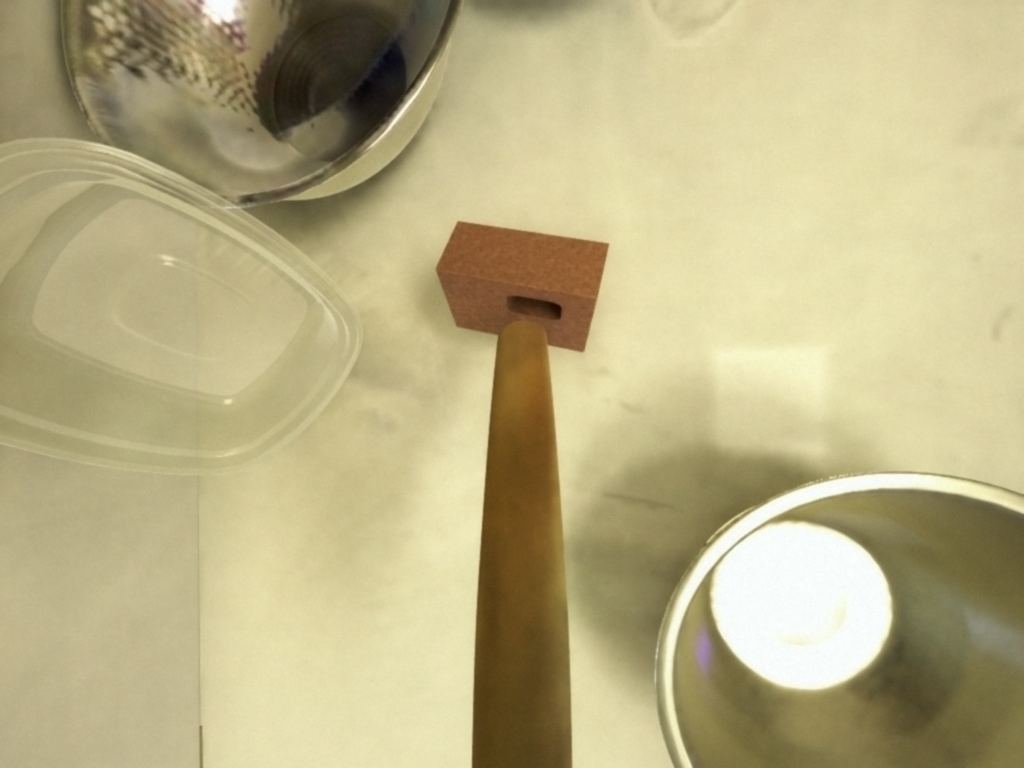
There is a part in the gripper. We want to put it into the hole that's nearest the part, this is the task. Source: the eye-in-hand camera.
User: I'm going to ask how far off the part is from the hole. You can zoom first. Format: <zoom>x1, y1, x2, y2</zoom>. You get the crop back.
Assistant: <zoom>340, 220, 630, 510</zoom>
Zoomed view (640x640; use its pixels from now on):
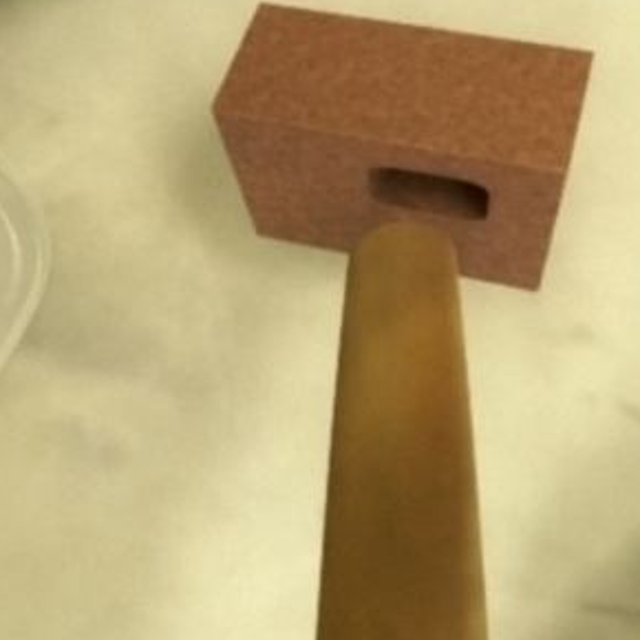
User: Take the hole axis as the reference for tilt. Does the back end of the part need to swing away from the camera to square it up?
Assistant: Yes
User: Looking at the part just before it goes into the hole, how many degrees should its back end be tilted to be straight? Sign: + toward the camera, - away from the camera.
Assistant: -14°
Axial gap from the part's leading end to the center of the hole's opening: 15.9 mm
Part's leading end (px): [402, 238]
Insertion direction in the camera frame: [0.27, -0.88, 0.39]
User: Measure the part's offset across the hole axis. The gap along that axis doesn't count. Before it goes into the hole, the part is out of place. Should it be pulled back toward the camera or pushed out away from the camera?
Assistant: Pushed out
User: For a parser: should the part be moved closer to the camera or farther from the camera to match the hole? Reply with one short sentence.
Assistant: It should be moved farther from the camera.
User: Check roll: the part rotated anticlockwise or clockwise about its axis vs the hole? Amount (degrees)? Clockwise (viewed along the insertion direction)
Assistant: 2° anticlockwise
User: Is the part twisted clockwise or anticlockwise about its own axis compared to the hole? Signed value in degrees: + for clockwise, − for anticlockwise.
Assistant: -2
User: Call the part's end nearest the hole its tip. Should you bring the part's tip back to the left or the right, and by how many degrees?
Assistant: The right, 12°
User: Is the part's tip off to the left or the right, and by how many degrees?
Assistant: The left, 12°
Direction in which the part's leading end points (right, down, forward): [0.02, -0.81, 0.59]
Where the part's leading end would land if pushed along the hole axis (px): [421, 176]
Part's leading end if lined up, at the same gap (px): [409, 254]
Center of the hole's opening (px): [427, 193]
